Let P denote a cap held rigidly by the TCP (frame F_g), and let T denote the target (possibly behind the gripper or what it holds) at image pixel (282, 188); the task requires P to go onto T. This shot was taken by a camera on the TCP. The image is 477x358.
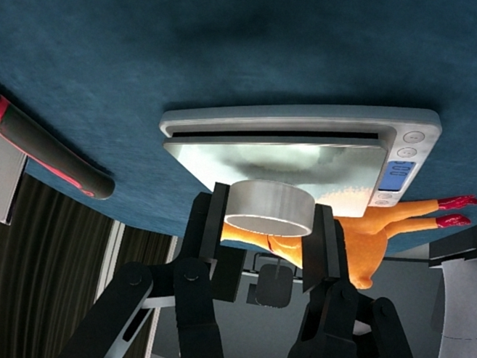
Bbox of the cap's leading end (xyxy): [228, 177, 315, 207]
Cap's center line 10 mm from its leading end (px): (268,215)

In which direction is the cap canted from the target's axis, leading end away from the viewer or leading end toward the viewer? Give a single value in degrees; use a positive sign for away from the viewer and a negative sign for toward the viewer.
-1
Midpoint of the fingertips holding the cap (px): (268,214)
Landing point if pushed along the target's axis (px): (274,173)

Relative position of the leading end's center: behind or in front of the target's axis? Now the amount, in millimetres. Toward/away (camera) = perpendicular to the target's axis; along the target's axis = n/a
20.0 mm in front

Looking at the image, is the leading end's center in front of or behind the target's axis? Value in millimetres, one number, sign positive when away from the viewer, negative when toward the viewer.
-20.0
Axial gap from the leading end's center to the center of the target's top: 10.7 mm
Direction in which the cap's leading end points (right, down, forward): [0.18, -0.92, 0.35]
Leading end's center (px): (271,194)
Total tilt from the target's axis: 1 degree
